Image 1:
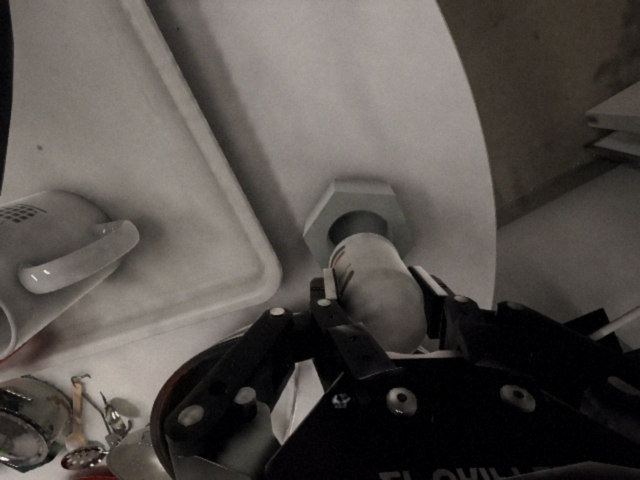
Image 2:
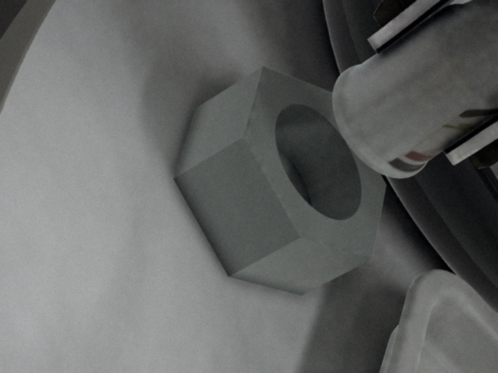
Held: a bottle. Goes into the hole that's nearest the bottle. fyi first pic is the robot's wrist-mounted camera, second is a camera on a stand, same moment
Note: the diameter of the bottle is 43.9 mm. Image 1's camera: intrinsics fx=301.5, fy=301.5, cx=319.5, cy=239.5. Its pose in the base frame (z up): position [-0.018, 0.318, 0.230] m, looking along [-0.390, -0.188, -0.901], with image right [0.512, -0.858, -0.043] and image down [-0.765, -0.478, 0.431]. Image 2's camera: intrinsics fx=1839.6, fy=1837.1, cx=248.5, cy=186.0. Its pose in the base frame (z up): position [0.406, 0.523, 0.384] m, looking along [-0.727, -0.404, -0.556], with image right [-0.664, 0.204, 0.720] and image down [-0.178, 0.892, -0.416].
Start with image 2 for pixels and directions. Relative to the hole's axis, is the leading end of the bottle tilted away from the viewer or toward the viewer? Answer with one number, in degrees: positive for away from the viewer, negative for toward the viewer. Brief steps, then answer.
Leading end at (378, 123)
50 mm back along its center line: (477, 55)
If it were straight, that would be at (491, 58)
The difference has a component of 9.1 px toward the viewer
At about 1.3 px/mm, that's 9.1 / 1.3 = 7.0 mm
Its rear end leans asin(7.0 / 50) = 8° that way, so its leading end points away from the viewer
Final answer: 8

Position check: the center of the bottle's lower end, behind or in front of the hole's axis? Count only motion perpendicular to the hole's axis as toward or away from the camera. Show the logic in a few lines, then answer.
Image 2: leading end at (378, 123), hole at (319, 161)
Image 1: leading end at (364, 266), hole at (359, 241)
Let g be the gap along the axis, d the offset away from image 2's camera, and s the offset downward in image 2
s ≈ -1.2 mm
In image 2 it looks 24.8 mm out along the axis: 0.85 g + 0.52 d = 24.8
In image 1 it looks 15.6 mm out along the axis: 0.44 g + 0.87 d - 0.22 s = 15.6
Solving: g = 26.6 mm, d = 4.2 mm
Final answer: Behind

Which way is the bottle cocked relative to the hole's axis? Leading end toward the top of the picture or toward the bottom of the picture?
Down
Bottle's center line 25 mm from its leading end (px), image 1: (371, 283)
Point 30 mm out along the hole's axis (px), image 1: (363, 262)
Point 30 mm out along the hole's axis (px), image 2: (383, 125)
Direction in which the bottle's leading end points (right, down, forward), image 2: [-0.61, 0.43, 0.67]
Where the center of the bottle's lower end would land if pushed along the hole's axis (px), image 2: (322, 155)
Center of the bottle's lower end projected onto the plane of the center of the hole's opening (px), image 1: (360, 246)
